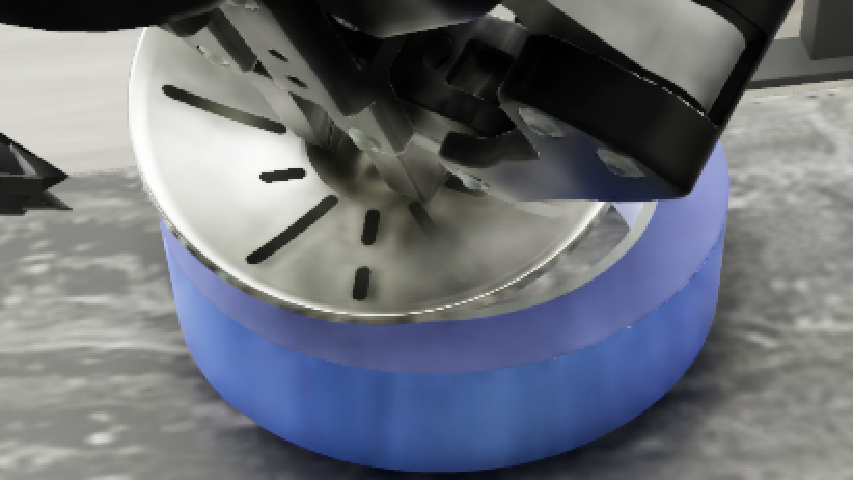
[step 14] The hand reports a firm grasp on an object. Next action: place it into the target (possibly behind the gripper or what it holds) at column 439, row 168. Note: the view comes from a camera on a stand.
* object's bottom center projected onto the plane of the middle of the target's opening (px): [391, 213]
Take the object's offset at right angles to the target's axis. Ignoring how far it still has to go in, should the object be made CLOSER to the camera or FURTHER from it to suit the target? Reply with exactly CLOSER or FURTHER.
FURTHER
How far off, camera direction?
11.9 mm too close to the camera.
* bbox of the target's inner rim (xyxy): [234, 48, 648, 312]
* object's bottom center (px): [386, 139]
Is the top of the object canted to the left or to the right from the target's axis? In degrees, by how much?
0°
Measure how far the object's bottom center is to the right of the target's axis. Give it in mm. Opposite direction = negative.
-9.1
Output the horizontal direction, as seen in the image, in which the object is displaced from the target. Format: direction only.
left
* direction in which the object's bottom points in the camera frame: [0.07, 0.40, 0.92]
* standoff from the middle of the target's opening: 16.9 mm
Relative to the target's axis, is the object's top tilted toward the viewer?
yes
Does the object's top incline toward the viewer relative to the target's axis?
yes
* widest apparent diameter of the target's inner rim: 414 px
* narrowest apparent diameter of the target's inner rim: 264 px
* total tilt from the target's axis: 21°
